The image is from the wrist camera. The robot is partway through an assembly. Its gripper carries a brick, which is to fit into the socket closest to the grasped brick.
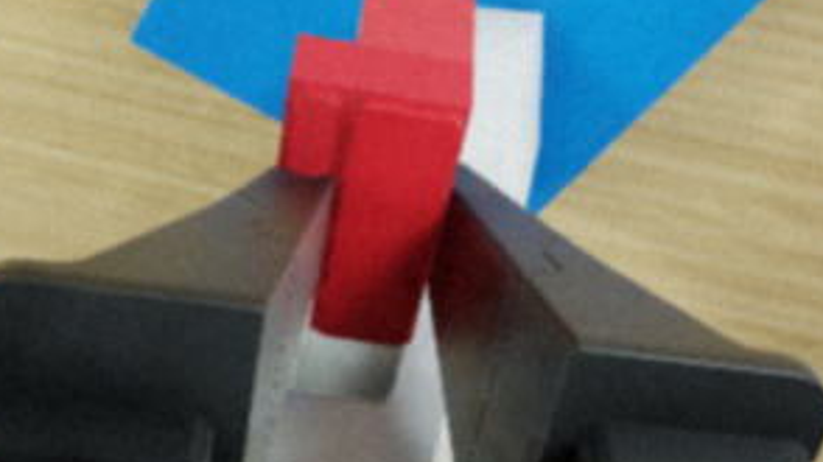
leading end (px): (366, 273)
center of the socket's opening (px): (355, 314)
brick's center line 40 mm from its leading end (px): (408, 80)
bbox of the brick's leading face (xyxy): [306, 200, 420, 354]
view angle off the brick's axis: 43°
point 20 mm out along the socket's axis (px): (346, 229)
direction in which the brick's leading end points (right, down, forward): [-0.19, 0.74, 0.64]
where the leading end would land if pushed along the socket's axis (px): (370, 316)

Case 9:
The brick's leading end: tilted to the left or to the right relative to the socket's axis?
left

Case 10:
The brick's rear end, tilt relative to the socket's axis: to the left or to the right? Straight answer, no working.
right

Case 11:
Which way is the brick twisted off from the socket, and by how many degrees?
Counterclockwise, 9°

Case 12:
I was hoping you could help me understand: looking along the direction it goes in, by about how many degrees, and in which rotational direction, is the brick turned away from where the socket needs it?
9° counterclockwise

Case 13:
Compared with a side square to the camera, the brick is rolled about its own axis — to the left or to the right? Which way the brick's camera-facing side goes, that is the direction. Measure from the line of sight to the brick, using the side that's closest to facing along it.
right
